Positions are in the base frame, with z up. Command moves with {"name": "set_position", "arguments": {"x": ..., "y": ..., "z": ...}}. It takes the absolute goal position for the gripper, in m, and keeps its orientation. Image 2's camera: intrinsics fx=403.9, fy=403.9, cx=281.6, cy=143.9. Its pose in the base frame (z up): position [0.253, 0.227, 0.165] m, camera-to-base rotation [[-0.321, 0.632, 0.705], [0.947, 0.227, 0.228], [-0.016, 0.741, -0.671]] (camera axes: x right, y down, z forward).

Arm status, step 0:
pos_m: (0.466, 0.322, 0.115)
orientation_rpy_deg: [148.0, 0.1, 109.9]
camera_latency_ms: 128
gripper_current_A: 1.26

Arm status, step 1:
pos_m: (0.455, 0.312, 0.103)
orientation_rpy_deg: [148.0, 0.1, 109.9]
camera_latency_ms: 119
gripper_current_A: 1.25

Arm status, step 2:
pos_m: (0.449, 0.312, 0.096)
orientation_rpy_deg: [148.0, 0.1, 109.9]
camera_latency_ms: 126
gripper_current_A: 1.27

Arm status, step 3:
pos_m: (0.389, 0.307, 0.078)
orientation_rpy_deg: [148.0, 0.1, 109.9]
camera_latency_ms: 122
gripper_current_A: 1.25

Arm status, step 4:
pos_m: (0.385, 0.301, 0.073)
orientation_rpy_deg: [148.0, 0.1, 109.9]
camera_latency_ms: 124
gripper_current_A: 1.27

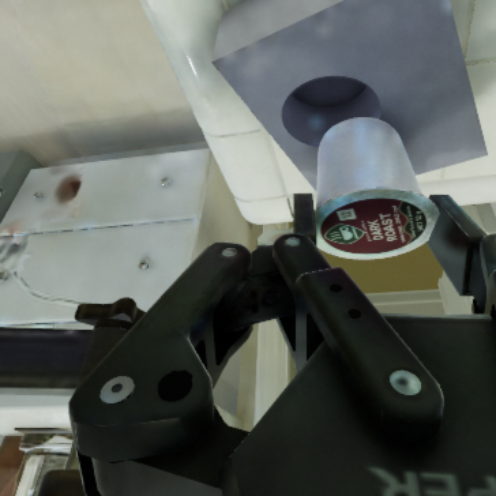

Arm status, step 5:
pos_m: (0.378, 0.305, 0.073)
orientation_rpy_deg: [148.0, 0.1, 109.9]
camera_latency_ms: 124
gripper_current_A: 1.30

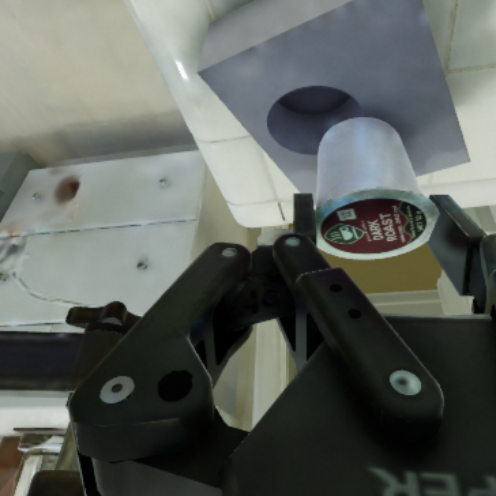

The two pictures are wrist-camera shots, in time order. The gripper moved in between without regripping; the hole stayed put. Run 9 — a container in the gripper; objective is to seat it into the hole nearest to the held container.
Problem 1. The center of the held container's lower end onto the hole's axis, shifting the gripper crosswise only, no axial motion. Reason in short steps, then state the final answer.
Now at (0.378, 0.305, 0.073)
Move by (-0.005, -0.024, 0.000)
x: 0.378 - 0.005 = 0.373
y: 0.305 - 0.024 = 0.281
z: 0.073 + 0.000 = 0.073
=> {"name": "set_position", "arguments": {"x": 0.373, "y": 0.281, "z": 0.073}}
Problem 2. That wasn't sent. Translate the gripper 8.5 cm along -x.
{"name": "set_position", "arguments": {"x": 0.293, "y": 0.305, "z": 0.073}}
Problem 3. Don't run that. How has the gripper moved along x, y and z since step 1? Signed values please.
(-0.077, -0.007, -0.030)
